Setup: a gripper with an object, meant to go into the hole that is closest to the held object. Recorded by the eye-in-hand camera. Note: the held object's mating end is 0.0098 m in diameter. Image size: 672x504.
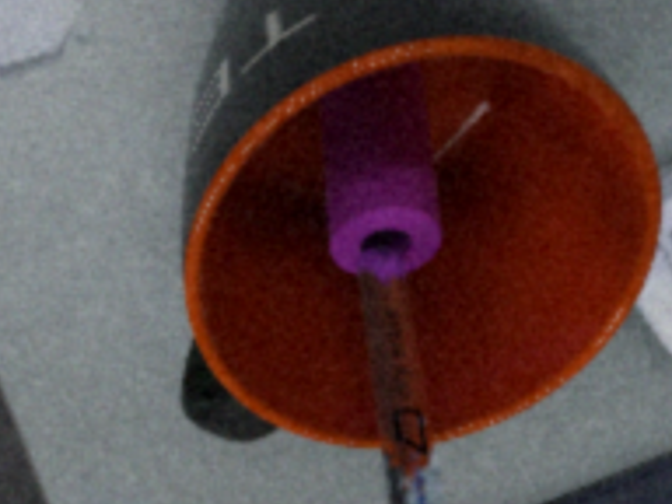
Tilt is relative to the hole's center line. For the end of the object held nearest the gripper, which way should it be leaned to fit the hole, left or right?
left
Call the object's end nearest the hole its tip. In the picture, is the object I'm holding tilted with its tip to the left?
Yes
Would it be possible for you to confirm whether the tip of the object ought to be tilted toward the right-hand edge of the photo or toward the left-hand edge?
It ought to be tilted toward the right-hand edge.
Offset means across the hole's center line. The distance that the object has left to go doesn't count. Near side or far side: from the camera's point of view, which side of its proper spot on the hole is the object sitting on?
Far side
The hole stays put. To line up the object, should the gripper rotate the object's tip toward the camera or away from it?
Rotate the tip 14° toward the camera.
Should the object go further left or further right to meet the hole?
right
